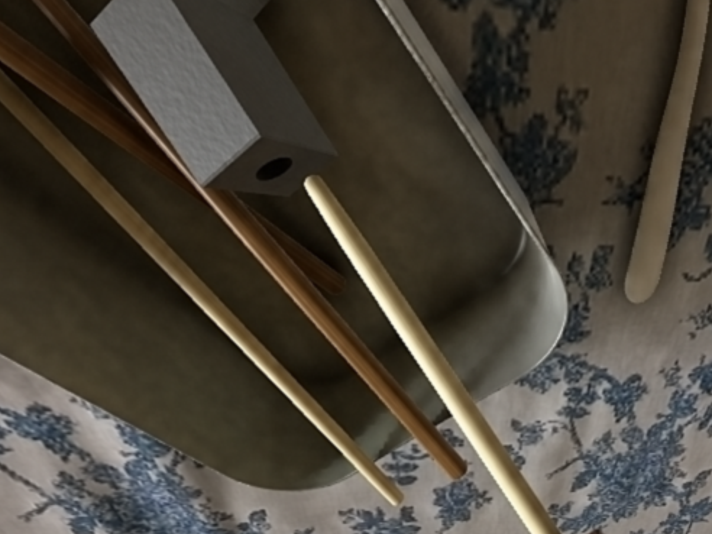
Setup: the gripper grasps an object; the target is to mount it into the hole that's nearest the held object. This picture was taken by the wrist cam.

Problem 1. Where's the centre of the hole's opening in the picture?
[274, 169]
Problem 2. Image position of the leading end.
[310, 179]
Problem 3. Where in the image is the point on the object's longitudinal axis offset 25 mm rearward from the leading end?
[379, 282]
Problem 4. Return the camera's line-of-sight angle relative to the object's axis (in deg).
63.5
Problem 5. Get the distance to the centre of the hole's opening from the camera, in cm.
13.7 cm
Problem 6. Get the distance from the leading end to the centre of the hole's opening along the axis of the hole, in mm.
4.9
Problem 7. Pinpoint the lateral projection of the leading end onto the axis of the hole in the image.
[288, 191]
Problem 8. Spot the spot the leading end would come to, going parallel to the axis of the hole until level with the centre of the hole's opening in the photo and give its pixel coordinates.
[296, 157]
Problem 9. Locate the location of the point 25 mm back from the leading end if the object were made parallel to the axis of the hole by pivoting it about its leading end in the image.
[379, 286]
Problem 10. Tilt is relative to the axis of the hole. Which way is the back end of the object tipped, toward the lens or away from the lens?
Toward the lens
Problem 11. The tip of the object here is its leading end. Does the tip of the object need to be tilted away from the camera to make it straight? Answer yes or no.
no
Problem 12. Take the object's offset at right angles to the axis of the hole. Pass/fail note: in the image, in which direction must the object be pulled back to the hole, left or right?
Left
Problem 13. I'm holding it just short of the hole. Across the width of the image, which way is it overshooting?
To the right.
